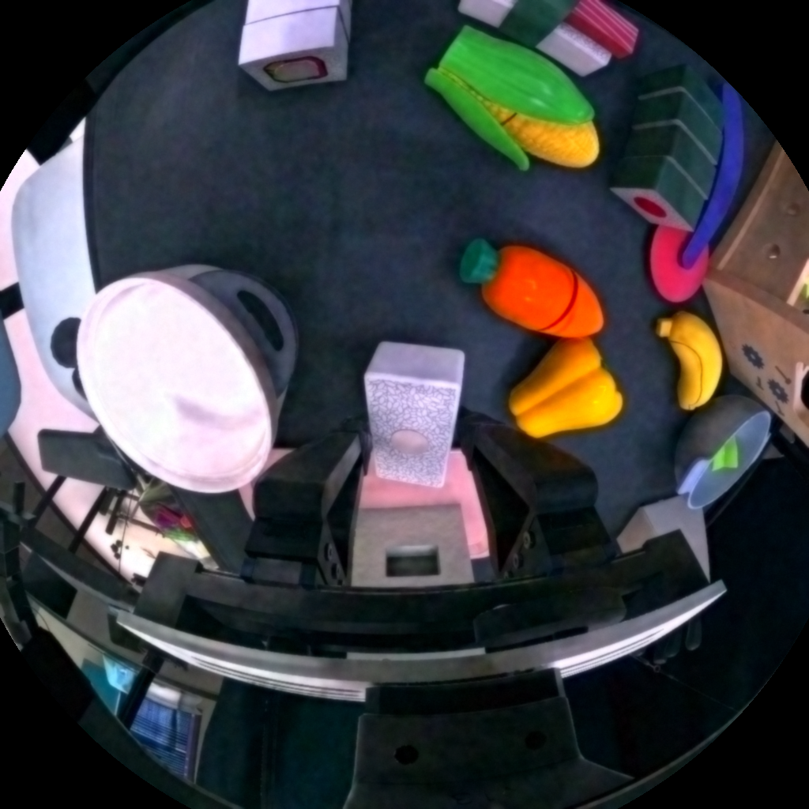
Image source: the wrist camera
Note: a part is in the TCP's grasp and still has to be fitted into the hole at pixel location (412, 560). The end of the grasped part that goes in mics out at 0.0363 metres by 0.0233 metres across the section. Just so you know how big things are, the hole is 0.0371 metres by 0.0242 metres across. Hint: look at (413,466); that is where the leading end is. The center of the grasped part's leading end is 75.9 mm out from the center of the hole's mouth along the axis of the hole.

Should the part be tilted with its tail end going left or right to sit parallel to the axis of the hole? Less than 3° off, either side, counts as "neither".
neither

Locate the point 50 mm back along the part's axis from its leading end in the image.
(414,399)

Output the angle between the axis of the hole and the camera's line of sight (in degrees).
27°

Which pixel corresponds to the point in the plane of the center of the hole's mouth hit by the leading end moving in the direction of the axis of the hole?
(412,538)

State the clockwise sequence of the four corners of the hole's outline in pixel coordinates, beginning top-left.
(385,546), (438,544), (441,574), (385,576)

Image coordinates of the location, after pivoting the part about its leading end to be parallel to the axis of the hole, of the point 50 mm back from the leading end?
(413,387)

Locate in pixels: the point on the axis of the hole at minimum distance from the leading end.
(413,492)

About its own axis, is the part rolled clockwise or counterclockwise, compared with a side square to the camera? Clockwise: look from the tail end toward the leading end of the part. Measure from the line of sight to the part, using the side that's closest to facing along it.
clockwise

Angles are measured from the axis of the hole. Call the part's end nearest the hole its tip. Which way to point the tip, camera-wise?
Toward the camera.

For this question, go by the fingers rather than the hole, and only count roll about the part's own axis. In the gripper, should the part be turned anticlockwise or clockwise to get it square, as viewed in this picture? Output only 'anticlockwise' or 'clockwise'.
anticlockwise

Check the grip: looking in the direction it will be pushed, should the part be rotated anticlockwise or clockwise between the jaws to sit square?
It should be rotated anticlockwise between the jaws.

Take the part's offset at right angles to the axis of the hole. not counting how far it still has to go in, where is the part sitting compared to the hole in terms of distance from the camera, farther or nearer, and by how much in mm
farther, 18.6 mm

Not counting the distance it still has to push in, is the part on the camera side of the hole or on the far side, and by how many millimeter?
On the far side, 18.6 mm.

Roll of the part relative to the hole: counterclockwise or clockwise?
clockwise

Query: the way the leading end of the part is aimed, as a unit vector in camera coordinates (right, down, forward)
[0.01, 0.71, 0.70]
